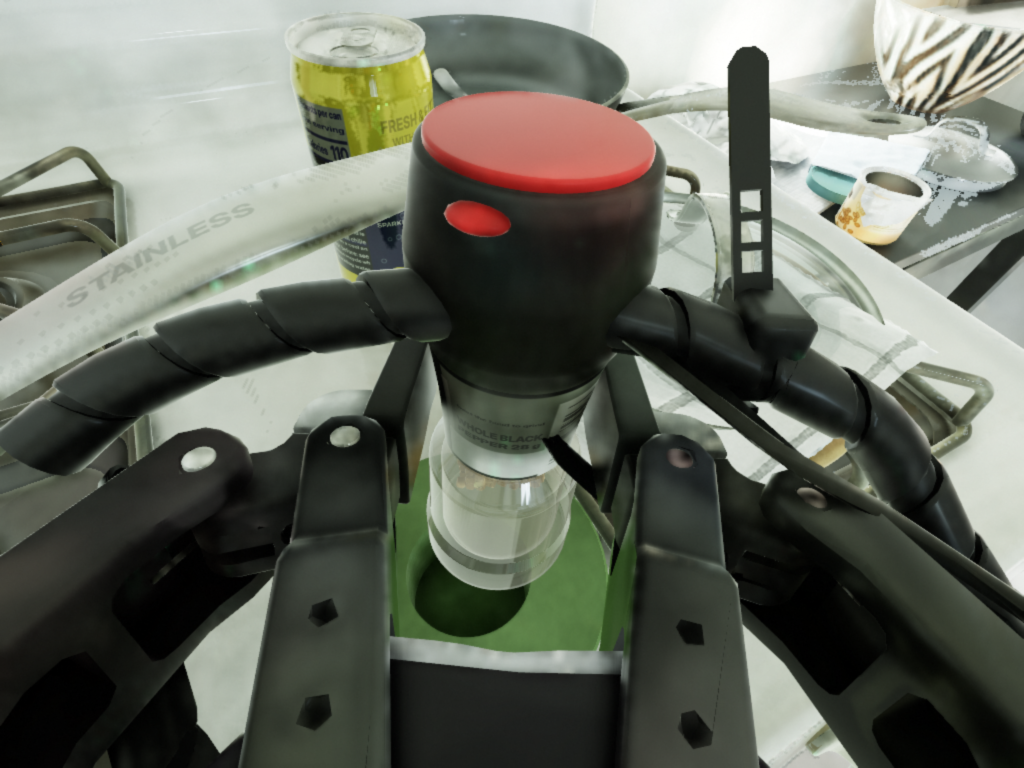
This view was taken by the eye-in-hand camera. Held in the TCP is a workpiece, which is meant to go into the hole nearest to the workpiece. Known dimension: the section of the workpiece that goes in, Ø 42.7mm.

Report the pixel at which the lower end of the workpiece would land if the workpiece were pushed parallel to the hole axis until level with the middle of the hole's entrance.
[494, 558]
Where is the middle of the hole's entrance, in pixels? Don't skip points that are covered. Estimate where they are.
[469, 569]
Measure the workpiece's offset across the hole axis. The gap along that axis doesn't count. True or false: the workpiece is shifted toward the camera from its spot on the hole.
False
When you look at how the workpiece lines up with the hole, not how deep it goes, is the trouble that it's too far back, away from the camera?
Yes
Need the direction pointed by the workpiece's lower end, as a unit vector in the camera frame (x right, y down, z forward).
[-0.07, 0.68, 0.73]
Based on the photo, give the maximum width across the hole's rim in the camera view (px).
127
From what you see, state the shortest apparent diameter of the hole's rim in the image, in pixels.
122
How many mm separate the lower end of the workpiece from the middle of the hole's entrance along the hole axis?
28.4 mm
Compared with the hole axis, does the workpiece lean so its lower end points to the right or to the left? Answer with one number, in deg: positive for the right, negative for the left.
-1
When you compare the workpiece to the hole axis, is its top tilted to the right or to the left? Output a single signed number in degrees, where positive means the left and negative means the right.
-1
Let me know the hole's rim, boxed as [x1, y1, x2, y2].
[406, 512, 531, 637]
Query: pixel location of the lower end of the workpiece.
[497, 525]
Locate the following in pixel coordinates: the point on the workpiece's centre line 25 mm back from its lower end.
[501, 482]
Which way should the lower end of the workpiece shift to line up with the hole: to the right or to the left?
left
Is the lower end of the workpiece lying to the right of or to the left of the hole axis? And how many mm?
9.0 mm right
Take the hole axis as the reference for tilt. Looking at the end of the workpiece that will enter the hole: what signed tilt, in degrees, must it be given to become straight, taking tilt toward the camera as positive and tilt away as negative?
-4°
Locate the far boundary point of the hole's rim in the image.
[471, 511]
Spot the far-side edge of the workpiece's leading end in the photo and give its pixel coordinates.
[496, 469]
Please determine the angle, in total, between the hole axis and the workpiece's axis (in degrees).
4
